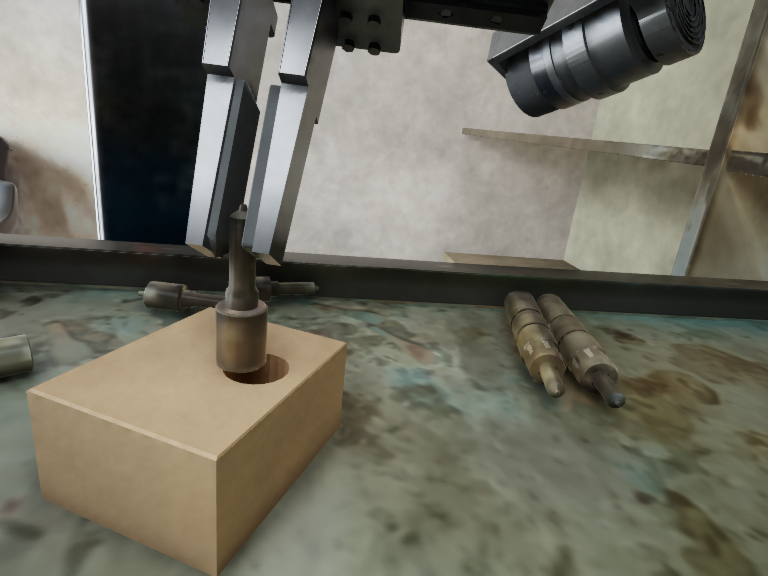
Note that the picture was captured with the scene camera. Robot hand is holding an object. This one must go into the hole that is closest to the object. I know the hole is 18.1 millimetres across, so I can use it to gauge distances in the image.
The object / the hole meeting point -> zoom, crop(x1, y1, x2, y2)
crop(80, 160, 310, 390)
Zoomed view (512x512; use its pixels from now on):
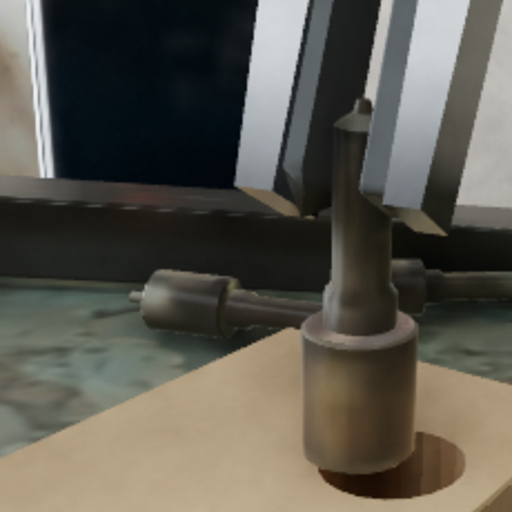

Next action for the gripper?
Move the object 4.3 mm to the right and 3.3 mm toward the viewer. Then guide it straight in.

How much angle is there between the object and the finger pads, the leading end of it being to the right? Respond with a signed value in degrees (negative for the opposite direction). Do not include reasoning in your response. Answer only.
1
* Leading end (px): [359, 448]
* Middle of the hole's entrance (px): [393, 462]
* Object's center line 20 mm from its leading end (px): [360, 303]
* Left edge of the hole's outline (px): [317, 464]
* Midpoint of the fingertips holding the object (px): [349, 203]
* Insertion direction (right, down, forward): [-0.11, 0.94, 0.32]
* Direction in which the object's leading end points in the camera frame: [-0.11, 0.94, 0.33]

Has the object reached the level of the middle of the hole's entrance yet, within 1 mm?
Yes
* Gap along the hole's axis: 0.3 mm
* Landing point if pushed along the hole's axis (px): [358, 450]
